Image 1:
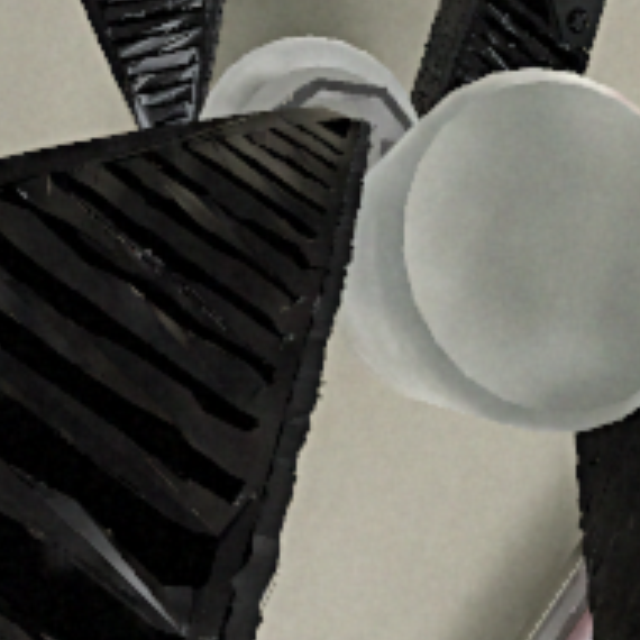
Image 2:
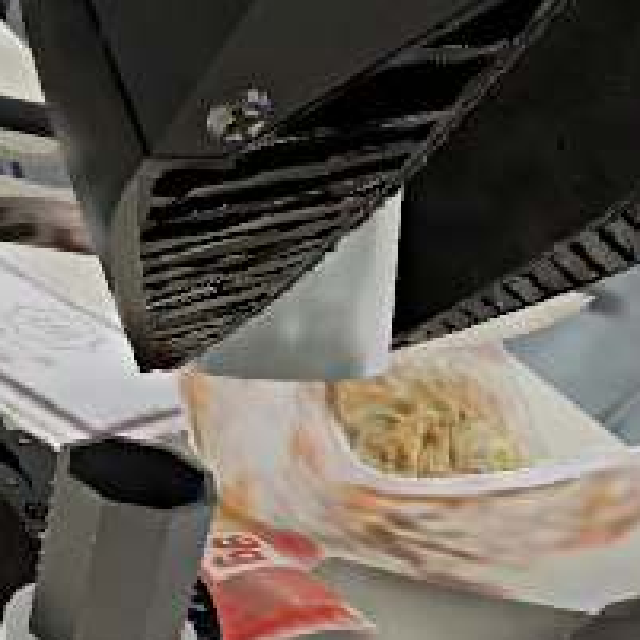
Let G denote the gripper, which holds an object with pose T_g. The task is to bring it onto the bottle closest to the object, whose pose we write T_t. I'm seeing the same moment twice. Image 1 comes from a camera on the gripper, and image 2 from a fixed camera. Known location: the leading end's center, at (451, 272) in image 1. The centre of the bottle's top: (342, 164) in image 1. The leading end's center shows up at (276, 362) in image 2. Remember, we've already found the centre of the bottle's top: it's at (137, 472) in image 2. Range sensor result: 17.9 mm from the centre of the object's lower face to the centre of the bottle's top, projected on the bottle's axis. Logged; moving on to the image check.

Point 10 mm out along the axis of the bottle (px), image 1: (354, 169)
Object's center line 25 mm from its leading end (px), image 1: (556, 243)
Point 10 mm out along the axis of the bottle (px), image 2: (153, 400)
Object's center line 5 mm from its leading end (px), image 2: (278, 320)
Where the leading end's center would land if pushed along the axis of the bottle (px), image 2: (241, 490)
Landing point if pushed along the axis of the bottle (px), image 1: (414, 244)
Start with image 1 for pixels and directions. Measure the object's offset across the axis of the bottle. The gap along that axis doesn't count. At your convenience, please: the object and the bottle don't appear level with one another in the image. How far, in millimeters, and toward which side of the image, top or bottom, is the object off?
Toward the bottom, 10 mm
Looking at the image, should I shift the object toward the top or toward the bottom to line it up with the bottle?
Shift it toward the top of the image.
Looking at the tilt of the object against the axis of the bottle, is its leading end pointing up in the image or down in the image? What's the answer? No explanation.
Down
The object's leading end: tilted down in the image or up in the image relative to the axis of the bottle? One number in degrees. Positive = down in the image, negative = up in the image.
16
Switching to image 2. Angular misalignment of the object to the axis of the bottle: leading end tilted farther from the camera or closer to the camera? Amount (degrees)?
Closer, 11°
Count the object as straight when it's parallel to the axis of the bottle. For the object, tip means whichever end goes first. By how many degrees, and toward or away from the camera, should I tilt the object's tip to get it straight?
11 degrees, away from the camera.
